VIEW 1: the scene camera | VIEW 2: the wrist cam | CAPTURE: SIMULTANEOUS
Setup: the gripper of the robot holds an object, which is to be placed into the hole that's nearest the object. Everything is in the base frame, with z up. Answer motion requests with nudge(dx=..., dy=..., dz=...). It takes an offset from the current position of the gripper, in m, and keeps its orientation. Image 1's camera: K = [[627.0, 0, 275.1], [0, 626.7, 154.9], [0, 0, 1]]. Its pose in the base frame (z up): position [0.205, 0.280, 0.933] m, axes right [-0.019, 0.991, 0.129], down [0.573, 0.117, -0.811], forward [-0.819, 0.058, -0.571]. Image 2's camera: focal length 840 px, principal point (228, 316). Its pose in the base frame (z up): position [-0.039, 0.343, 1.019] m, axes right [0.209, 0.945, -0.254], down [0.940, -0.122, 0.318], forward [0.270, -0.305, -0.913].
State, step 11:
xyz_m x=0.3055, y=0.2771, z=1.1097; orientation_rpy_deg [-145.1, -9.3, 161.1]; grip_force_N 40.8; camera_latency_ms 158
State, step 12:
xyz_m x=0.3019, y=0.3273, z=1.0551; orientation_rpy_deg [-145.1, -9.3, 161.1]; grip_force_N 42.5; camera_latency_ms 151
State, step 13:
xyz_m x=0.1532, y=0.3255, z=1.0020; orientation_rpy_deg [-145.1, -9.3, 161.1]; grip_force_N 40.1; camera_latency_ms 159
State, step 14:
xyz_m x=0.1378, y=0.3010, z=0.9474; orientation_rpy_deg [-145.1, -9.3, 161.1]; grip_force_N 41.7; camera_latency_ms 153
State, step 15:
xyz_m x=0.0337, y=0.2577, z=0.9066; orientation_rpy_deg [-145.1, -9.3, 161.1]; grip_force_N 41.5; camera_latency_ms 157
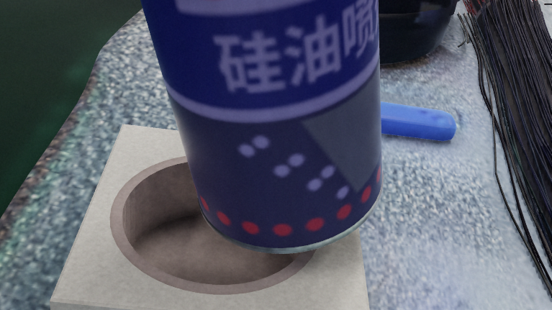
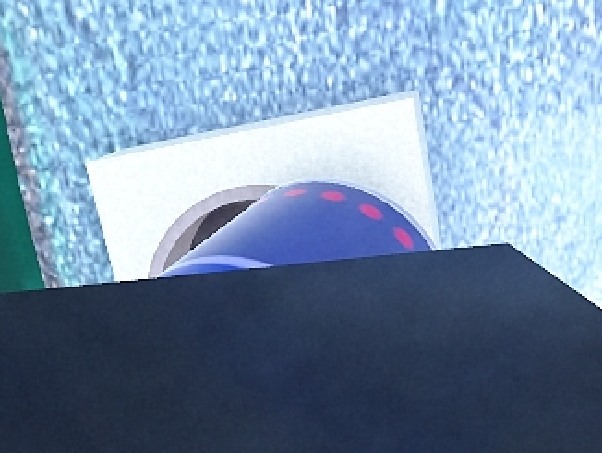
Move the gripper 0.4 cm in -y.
nudge(dx=0.0000, dy=-0.0040, dz=0.0000)
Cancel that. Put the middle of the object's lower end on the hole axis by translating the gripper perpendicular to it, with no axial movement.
nudge(dx=0.0061, dy=-0.0247, dz=0.0000)
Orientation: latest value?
[-145.1, -9.3, 161.1]
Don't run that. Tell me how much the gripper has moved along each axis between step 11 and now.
x=-0.2718, y=-0.0194, z=-0.2031
